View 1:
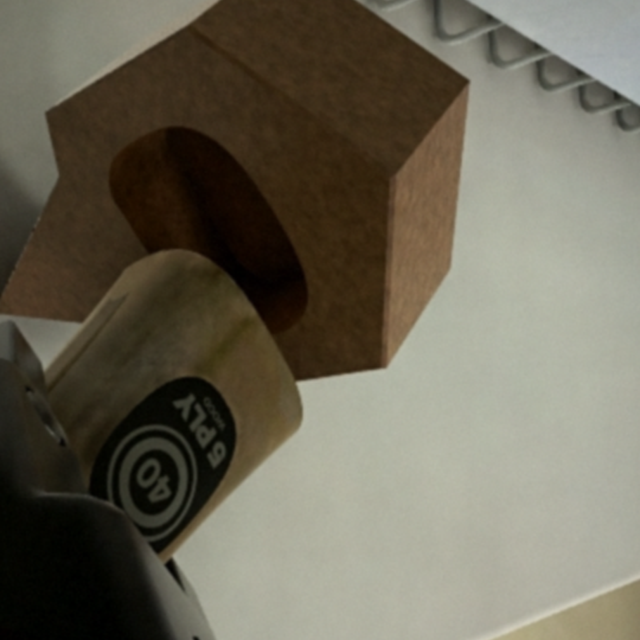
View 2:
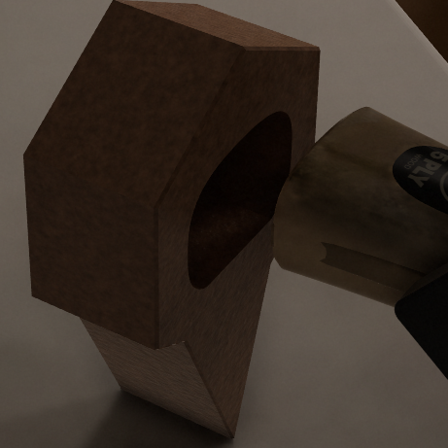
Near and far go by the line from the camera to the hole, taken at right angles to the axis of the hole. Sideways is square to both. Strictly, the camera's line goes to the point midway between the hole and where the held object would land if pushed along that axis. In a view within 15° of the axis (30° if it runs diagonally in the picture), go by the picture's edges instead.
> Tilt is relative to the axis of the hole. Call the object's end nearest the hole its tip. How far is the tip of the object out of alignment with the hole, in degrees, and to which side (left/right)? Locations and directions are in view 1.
3 degrees, right
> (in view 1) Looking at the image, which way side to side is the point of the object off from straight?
Right
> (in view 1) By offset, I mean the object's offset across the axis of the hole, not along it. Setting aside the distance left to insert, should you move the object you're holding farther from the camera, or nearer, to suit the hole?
Nearer
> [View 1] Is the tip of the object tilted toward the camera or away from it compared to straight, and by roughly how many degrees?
Away from the camera, 2°
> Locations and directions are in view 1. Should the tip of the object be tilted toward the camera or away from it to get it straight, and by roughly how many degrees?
Toward the camera, 2°
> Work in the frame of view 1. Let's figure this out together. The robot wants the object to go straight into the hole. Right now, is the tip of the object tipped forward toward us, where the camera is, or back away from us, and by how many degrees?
Back away from us, 2 degrees.
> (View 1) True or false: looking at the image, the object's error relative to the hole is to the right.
True
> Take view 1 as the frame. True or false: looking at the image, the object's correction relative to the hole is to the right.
False
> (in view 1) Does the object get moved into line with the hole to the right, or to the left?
left
